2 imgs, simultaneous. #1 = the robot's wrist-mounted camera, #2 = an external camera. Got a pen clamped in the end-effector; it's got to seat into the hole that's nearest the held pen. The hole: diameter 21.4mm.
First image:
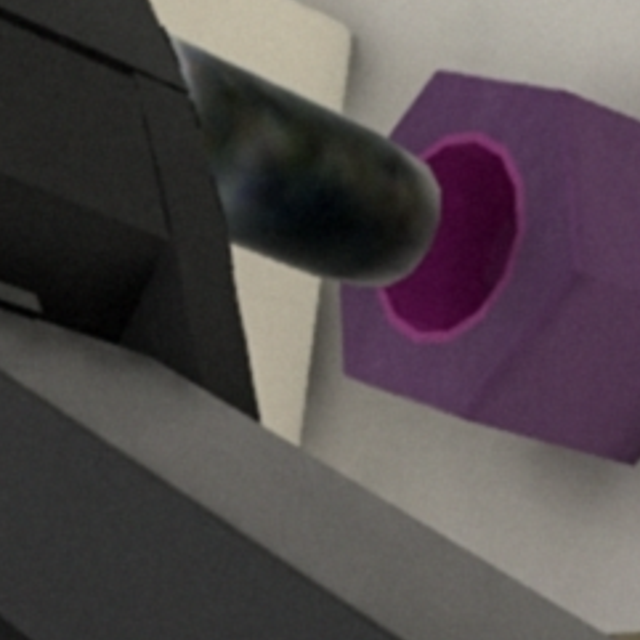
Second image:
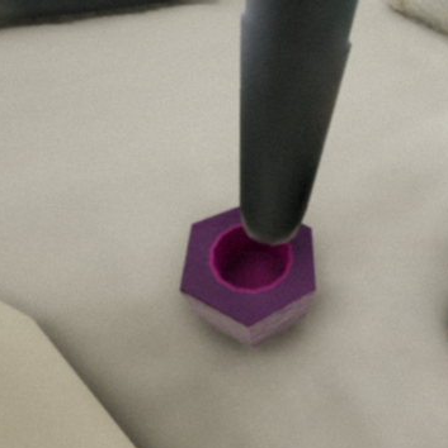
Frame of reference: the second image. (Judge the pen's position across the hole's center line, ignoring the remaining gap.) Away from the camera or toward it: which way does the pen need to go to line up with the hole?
toward

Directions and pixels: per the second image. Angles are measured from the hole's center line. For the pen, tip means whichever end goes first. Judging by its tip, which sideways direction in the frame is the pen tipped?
Left

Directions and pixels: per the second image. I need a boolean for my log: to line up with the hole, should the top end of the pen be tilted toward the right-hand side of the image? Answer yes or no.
no

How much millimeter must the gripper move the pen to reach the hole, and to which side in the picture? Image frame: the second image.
5.2 mm to the left

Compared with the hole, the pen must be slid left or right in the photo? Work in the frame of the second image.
Left

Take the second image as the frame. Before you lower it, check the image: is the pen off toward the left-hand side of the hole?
No

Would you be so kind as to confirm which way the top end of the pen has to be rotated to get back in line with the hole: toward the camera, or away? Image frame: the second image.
Toward

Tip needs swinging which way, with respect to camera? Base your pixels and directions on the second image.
Away from the camera.

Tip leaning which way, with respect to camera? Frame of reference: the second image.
Toward the camera.
